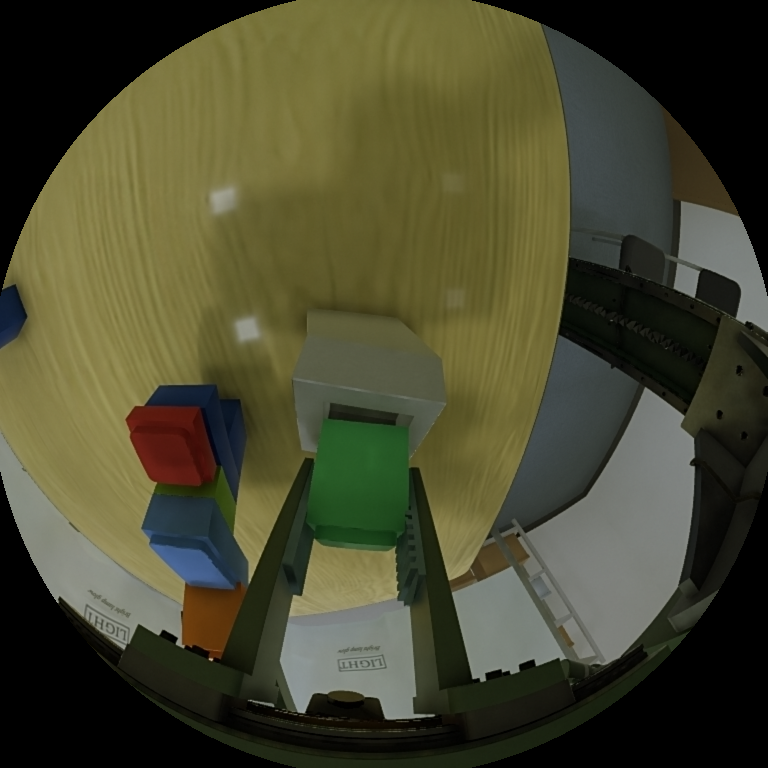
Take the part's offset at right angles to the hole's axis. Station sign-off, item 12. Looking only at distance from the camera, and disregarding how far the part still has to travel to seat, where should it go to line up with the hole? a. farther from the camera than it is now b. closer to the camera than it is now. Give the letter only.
b

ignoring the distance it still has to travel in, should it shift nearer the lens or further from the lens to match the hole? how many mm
nearer the lens, 3.1 mm

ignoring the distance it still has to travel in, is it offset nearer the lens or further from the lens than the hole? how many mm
further from the lens, 3.1 mm

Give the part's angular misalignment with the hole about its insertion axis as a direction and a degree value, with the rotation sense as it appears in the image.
anticlockwise 4.9 deg

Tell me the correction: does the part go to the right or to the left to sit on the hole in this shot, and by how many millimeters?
To the left, 0.8 millimeters

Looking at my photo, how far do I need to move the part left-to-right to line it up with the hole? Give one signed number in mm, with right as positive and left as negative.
-0.8 mm
